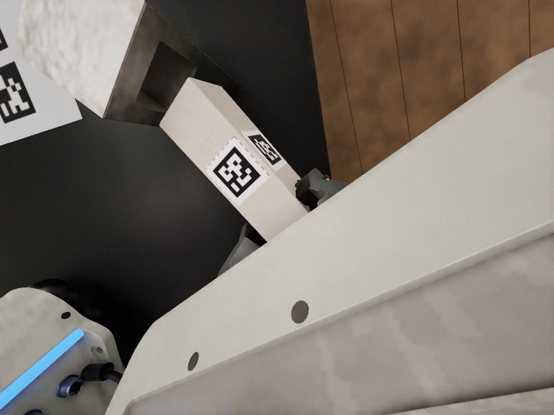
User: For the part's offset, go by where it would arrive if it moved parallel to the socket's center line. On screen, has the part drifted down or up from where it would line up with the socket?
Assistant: Down
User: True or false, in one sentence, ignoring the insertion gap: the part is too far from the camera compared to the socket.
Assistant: True, it is too far from the camera.
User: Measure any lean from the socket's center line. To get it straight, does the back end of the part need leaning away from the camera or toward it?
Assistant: Toward the camera
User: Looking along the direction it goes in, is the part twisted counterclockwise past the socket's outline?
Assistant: Yes.
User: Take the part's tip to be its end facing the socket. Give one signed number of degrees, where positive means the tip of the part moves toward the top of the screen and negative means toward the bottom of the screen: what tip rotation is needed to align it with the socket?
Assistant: -12
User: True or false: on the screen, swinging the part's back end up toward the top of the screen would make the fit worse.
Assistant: False
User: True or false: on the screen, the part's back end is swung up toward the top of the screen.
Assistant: False
